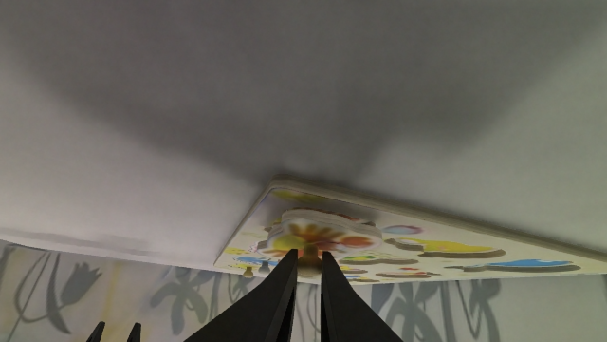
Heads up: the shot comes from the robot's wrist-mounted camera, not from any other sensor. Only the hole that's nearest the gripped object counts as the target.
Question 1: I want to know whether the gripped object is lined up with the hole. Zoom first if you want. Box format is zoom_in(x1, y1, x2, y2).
zoom_in(170, 62, 450, 342)
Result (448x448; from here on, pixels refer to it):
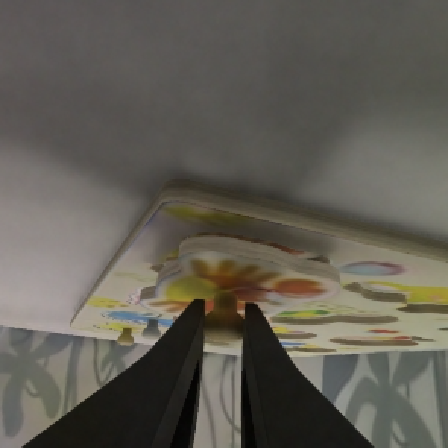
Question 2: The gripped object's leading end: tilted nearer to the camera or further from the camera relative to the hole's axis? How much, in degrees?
further, 7 deg
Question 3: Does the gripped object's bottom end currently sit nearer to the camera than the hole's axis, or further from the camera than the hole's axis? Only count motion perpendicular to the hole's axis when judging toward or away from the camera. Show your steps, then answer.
Leading end at [231, 285], hole at [233, 266]
Gap along the axis ≈ 9.1 mm
Pushed straight in, it lands at [233, 254]
Its miss has a component of 11.9 px nearer to the camera
Scale that way ≈ 0.87 px/mm
Offset = 11.9 / 0.87 = 13.7 mm
Final answer: nearer
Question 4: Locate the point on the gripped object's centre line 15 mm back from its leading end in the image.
[227, 340]
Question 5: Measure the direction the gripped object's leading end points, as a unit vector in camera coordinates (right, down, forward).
[0.09, -0.82, 0.56]
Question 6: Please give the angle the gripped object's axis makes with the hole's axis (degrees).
7 deg
